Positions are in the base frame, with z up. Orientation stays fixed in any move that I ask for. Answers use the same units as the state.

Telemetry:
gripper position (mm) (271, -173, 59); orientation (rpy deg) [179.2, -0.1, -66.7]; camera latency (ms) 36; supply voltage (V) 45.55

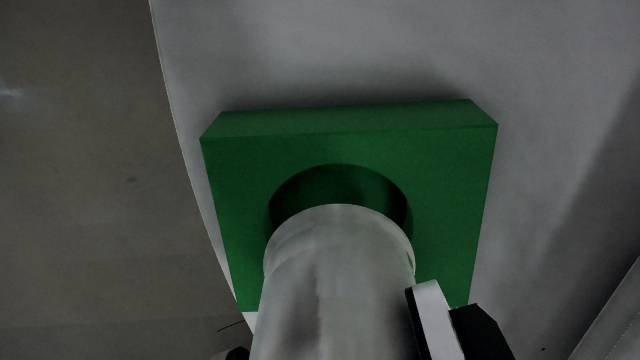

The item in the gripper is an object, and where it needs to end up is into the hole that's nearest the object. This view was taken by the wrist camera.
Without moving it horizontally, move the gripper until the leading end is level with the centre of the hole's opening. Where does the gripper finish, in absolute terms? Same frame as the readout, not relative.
(271, -173, 51)
